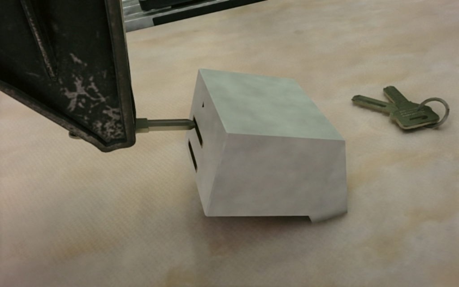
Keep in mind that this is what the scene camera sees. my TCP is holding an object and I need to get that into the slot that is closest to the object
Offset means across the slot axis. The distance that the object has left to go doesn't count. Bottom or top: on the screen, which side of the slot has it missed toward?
top

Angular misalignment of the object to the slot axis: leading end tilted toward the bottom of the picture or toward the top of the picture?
up

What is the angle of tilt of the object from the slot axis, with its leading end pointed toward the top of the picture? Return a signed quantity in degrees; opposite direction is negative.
5

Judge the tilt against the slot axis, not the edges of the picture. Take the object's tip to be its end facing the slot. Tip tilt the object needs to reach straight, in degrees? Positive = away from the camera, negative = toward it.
+4°

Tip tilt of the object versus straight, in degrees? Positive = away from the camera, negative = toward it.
-4°

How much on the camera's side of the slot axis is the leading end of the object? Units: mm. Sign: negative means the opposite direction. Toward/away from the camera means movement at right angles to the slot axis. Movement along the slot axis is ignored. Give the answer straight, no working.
-1.5
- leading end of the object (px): (194, 124)
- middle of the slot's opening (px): (197, 130)
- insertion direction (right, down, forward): [0.95, 0.05, 0.32]
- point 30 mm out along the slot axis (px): (118, 126)
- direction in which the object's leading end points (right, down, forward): [0.96, -0.04, 0.26]
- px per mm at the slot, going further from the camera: 0.6
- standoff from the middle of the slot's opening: 1.0 mm
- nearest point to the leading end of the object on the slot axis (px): (195, 130)
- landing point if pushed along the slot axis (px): (197, 124)
